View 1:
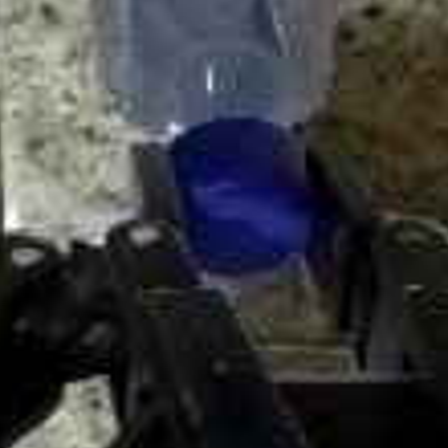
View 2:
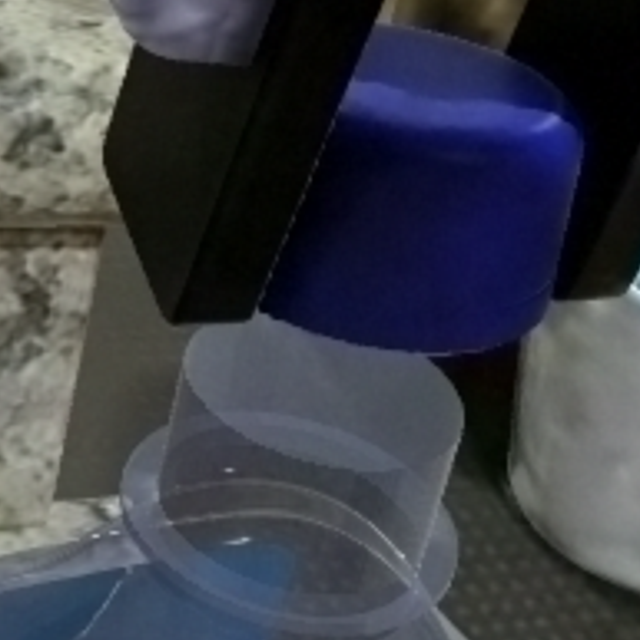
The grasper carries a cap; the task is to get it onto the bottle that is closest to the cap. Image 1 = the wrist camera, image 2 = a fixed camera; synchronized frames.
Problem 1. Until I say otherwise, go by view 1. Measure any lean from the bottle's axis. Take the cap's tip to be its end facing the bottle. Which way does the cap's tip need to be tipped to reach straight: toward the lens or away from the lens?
Away from the lens, by 4°.

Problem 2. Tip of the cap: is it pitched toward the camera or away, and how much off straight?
Toward, 4°

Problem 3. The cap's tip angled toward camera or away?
toward

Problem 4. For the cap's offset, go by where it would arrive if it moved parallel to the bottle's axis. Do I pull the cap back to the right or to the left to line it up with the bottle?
right

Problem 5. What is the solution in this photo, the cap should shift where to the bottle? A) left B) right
B
